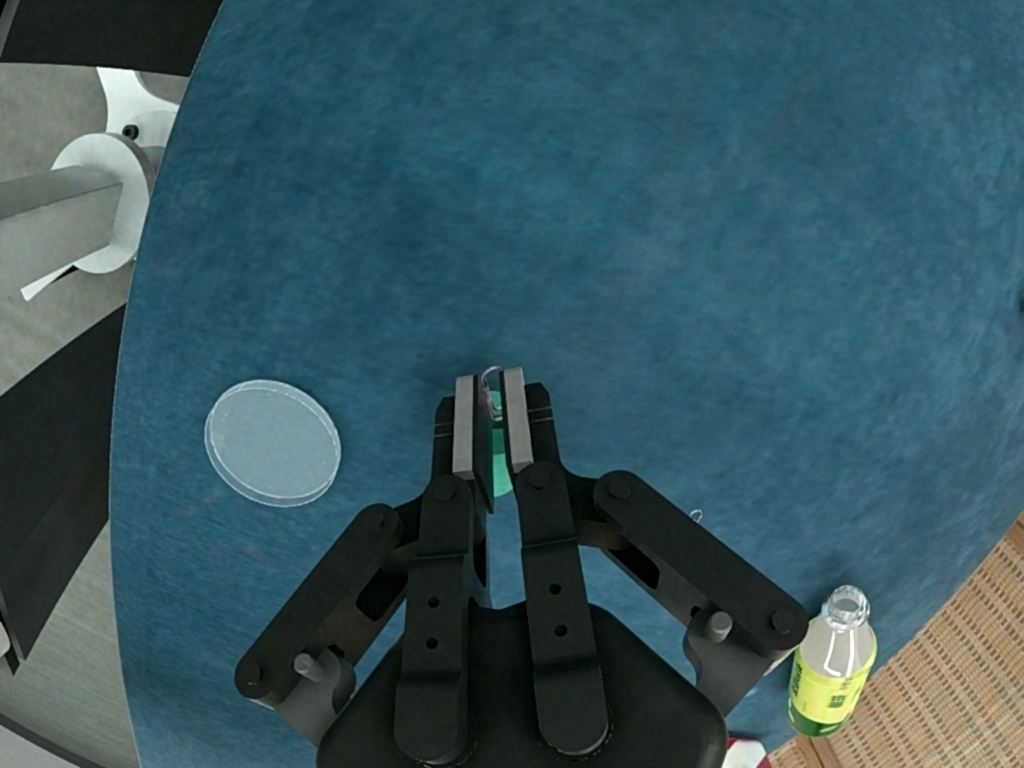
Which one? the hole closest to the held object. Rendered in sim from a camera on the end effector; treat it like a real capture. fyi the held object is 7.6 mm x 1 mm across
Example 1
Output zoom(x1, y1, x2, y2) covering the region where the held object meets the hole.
zoom(440, 330, 550, 440)
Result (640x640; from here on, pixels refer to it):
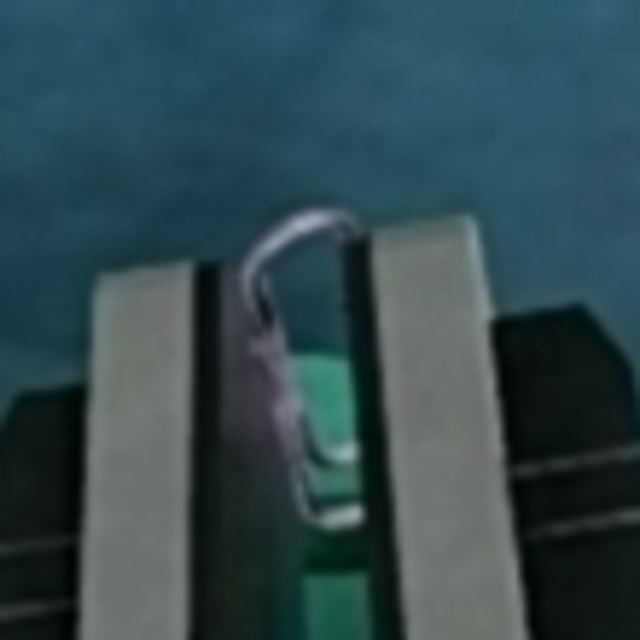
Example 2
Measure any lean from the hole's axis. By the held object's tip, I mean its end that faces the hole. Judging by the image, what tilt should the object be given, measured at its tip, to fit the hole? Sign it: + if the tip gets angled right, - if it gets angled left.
-13°
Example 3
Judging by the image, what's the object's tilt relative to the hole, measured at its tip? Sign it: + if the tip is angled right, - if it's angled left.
13°
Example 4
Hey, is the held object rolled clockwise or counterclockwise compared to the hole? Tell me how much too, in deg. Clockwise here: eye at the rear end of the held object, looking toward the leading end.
counterclockwise, 23°
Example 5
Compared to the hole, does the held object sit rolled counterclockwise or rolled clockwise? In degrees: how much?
counterclockwise, 23°
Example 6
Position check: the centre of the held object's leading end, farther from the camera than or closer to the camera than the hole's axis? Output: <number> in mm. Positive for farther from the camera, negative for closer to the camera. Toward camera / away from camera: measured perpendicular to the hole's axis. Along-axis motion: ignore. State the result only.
-2.2
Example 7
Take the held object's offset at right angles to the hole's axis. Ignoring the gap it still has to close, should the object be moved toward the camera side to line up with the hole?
No
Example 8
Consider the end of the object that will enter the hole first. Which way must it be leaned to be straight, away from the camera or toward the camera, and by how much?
Toward the camera, 5°
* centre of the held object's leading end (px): (373, 512)
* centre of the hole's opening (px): (300, 534)
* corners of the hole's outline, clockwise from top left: (196, 496), (399, 492), (406, 572), (199, 576)
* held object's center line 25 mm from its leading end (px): (295, 270)
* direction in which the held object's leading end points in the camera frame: [0.15, 0.55, 0.82]
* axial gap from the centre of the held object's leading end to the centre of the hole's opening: 6.4 mm
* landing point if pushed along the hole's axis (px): (365, 572)
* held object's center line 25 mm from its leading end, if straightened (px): (407, 240)
